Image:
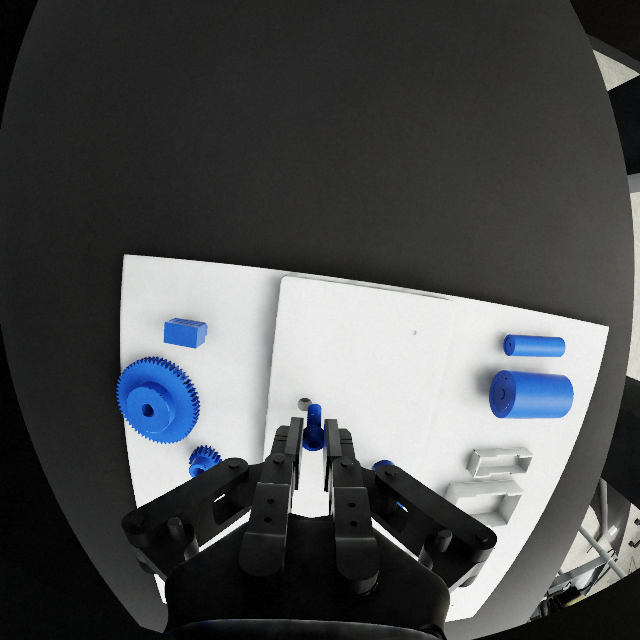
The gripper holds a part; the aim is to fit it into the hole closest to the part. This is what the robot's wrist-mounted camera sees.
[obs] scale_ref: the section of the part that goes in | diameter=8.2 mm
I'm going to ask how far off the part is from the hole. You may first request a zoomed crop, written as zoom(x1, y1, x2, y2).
zoom(260, 390, 360, 490)
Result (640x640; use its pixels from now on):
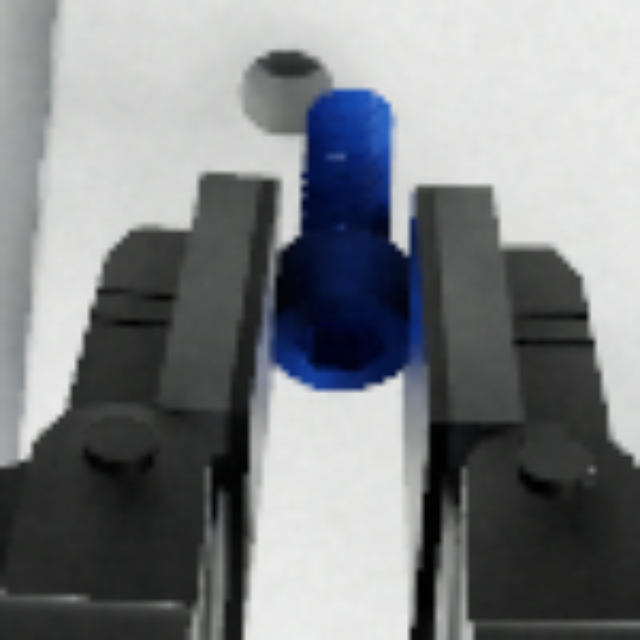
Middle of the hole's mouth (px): [286, 93]
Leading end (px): [350, 117]
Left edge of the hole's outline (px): [239, 91]
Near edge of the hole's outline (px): [288, 50]
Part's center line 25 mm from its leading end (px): [340, 317]
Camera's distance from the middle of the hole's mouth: 20.2 cm
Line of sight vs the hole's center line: 24°
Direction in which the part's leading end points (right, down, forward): [0.02, -0.47, 0.88]
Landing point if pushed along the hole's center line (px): [350, 96]
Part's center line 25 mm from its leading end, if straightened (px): [350, 242]

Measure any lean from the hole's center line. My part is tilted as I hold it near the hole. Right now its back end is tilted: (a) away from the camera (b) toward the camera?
a

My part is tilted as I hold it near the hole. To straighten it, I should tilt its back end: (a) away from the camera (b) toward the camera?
b
